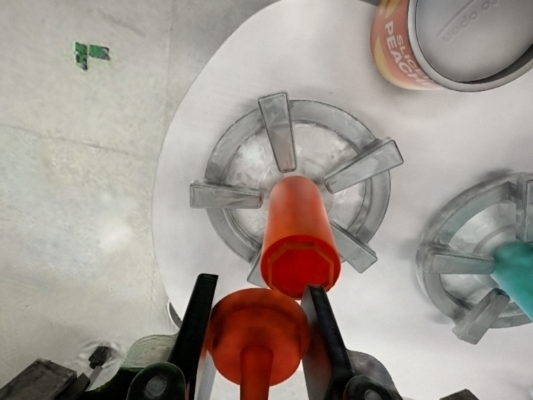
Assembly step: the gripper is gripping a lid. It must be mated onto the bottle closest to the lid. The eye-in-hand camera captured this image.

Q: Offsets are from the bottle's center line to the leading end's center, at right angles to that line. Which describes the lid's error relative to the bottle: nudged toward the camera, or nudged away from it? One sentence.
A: It's nudged away from the camera.
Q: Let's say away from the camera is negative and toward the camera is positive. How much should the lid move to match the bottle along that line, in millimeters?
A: +4 mm
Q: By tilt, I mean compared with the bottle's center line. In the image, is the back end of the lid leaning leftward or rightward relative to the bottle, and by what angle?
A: Rightward, 4°
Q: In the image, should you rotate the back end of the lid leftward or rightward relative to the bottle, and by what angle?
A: Leftward, 4°
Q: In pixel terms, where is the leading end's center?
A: [257, 327]
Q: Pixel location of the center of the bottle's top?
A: [300, 274]
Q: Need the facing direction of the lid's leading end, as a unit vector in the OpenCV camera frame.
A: [-0.02, -0.35, 0.93]
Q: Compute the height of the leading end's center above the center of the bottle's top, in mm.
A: 25 mm
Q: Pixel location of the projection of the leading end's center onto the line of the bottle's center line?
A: [305, 320]
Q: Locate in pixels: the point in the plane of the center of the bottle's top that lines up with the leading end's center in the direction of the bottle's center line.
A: [262, 281]
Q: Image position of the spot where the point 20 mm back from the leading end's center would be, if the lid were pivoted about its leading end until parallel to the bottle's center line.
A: [252, 383]
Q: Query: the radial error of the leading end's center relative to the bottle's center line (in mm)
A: 17 mm
